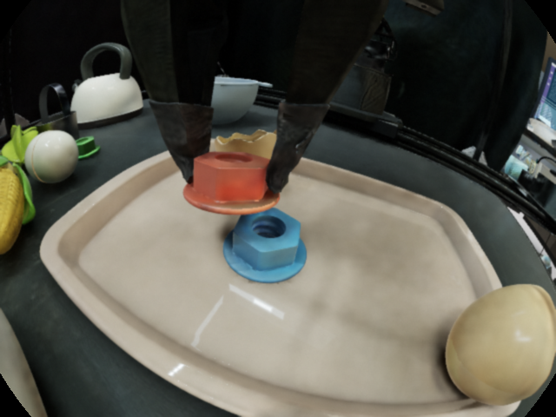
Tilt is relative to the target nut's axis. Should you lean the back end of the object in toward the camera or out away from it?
toward

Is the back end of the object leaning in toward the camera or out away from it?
away

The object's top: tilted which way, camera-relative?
Away from the camera.

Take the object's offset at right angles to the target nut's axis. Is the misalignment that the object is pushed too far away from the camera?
Yes

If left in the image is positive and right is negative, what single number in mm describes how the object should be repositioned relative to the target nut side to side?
-14.6 mm
